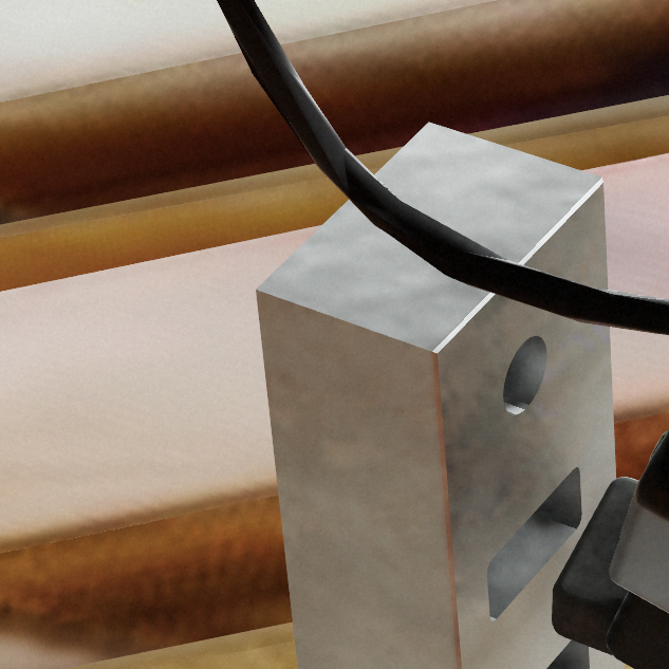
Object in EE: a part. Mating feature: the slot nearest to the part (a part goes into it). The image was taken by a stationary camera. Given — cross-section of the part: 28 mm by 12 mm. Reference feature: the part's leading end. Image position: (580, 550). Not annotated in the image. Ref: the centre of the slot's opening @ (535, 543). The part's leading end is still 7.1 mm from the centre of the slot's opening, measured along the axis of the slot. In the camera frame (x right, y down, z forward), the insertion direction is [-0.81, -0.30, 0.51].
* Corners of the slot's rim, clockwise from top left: (579, 462), (582, 522), (490, 625), (486, 565)
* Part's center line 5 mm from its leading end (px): (608, 561)
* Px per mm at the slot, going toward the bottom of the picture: 6.0
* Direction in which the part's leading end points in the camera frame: [-0.88, -0.33, 0.33]
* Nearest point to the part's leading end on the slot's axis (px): (572, 557)
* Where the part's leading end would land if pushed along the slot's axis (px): (543, 537)
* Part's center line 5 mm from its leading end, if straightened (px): (606, 560)
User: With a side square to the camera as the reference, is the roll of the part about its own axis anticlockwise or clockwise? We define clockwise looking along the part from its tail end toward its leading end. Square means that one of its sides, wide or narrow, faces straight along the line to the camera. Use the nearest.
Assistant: Clockwise
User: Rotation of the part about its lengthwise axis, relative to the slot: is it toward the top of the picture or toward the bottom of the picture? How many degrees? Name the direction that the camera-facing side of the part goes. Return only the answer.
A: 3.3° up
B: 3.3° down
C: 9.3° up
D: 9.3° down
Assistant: D
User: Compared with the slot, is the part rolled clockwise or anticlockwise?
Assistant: Anticlockwise
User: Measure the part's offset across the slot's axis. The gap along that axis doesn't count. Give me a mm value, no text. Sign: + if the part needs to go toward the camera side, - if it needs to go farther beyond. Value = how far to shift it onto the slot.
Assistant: 2
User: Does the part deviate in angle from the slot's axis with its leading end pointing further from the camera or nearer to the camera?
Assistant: Nearer
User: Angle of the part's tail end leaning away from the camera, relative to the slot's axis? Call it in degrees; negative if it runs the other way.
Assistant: 11.3
